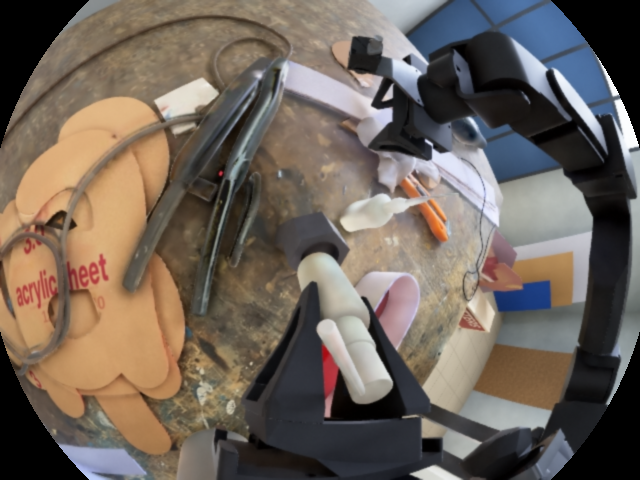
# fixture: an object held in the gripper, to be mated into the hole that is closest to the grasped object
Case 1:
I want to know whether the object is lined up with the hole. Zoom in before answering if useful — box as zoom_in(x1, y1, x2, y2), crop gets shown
zoom_in(190, 190, 450, 450)
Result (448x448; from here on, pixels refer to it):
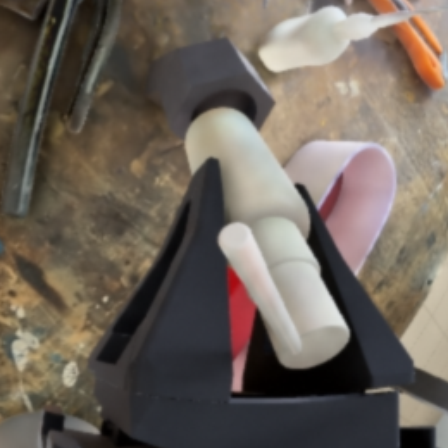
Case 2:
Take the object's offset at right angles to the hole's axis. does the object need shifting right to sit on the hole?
yes
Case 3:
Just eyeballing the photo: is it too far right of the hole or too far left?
It's too far left.
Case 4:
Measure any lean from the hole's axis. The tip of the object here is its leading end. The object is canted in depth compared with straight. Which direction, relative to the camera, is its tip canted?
Away from the camera
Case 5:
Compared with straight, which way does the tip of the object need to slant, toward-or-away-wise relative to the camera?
Toward the camera
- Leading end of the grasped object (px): [219, 139]
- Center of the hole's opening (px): [224, 117]
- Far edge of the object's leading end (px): [232, 166]
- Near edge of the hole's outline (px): [214, 92]
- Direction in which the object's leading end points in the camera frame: [-0.19, -0.29, 0.94]
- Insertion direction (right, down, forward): [-0.28, -0.57, 0.77]
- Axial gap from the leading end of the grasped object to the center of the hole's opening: 1.33 cm
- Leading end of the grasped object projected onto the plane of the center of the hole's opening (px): [212, 121]
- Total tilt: 19.3 degrees
